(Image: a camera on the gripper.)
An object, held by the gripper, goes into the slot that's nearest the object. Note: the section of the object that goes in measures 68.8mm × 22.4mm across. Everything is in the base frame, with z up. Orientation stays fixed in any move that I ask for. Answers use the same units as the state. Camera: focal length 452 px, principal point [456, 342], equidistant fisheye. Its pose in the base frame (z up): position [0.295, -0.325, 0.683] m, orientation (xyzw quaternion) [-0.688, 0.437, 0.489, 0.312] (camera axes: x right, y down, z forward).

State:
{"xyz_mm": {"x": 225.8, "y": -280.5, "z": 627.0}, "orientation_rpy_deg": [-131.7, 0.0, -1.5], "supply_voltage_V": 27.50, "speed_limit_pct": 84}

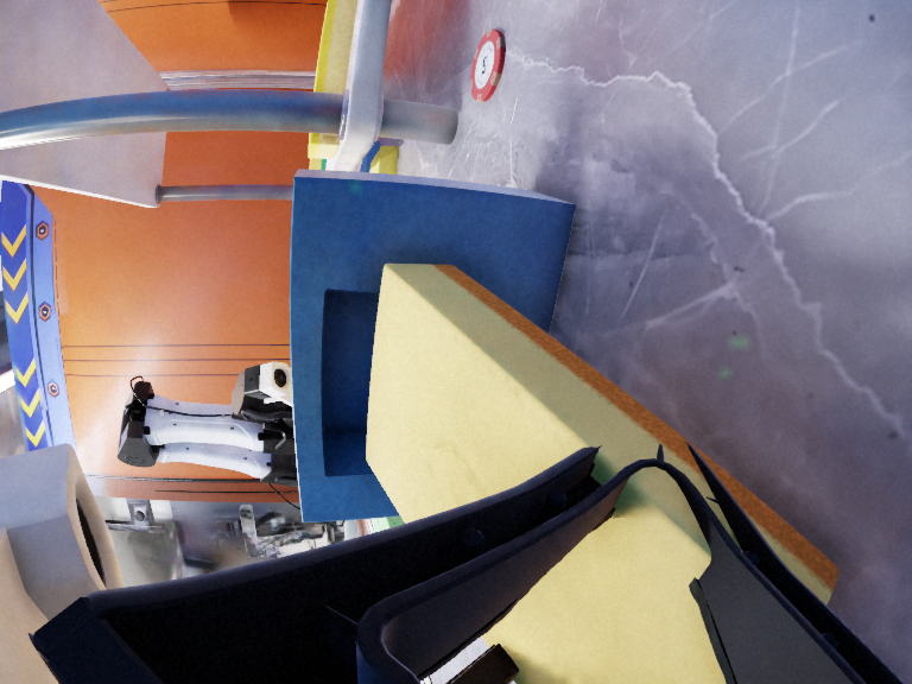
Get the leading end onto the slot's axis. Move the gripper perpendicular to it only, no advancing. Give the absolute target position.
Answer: {"x": 213.2, "y": -280.5, "z": 639.7}

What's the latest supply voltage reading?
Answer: 27.50 V
